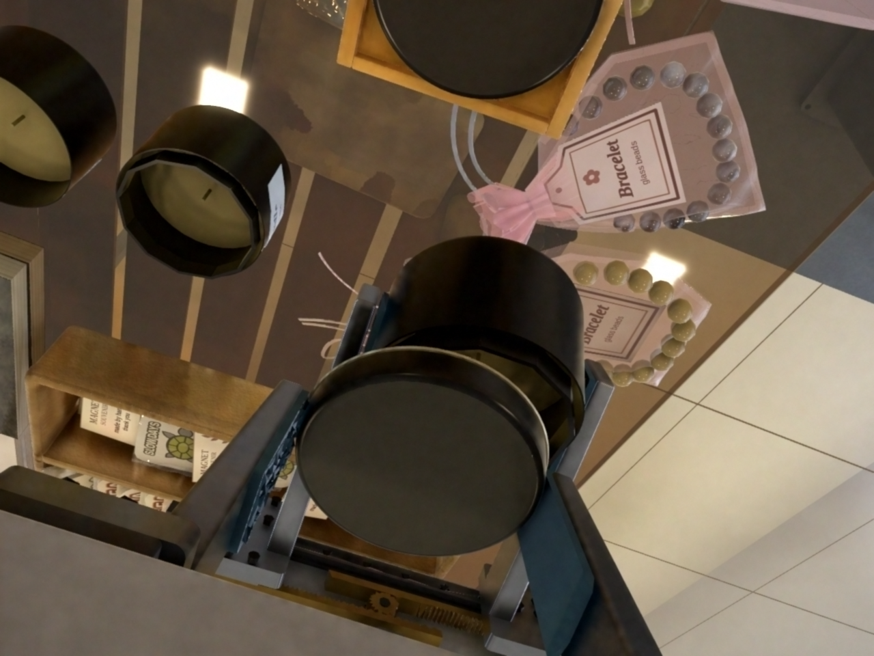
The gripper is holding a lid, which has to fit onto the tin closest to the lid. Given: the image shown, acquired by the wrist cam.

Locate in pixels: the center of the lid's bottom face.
(422, 447)
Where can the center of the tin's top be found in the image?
(468, 420)
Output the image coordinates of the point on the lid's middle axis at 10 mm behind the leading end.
(417, 474)
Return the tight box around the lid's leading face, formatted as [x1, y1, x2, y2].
[302, 345, 548, 532]
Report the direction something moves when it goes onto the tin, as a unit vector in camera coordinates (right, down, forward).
[0.14, -0.67, 0.72]
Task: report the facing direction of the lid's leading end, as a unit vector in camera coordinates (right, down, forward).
[0.13, -0.54, 0.83]
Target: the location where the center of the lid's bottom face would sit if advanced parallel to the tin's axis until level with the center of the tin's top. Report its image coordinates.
(429, 414)
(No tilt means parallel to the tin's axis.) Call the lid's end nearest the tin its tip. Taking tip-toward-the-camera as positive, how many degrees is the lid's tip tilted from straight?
-9.6 degrees
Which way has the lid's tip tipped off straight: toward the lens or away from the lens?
Away from the lens, by 9.6°.
